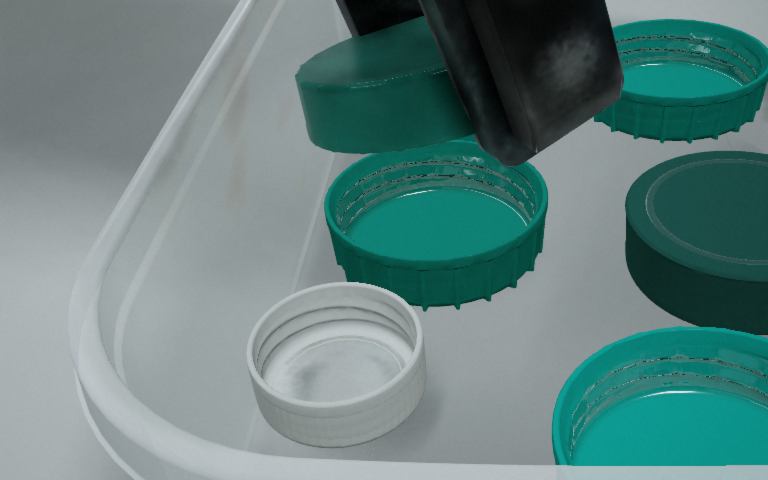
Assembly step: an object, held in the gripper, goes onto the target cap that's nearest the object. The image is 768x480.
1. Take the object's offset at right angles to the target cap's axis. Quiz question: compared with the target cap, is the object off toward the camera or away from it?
Toward it
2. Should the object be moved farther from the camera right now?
Yes
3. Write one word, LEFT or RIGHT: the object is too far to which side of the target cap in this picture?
RIGHT
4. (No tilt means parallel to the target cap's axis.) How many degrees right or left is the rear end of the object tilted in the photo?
8.5° left.
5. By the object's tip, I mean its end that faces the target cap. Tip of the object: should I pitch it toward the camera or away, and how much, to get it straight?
Away, 11.2°
